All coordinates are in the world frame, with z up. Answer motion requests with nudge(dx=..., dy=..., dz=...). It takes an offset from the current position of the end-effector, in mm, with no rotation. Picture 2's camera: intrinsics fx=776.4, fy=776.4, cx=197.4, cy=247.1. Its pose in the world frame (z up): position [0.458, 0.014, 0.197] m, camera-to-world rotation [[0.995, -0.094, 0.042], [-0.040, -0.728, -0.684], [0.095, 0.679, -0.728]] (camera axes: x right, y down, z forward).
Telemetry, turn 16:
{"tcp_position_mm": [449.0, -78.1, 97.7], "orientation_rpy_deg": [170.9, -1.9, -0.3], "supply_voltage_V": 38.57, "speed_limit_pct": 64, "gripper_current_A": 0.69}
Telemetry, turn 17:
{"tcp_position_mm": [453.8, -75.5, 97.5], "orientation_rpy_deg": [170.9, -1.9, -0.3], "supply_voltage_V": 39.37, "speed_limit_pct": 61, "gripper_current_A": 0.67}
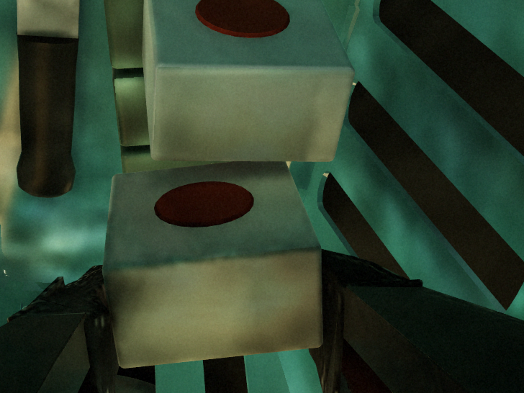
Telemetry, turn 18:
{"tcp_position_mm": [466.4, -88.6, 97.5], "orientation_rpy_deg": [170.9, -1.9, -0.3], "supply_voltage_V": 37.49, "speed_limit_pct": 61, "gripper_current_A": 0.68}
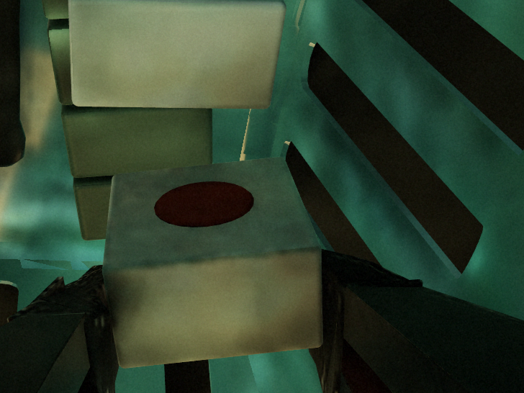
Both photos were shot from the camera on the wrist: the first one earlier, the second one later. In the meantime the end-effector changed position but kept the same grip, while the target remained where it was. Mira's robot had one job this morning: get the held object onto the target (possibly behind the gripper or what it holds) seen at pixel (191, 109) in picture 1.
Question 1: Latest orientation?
[170.9, -1.9, -0.3]
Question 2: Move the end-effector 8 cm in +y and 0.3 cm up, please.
nudge(dx=0.0, dy=80.0, dz=3.0)
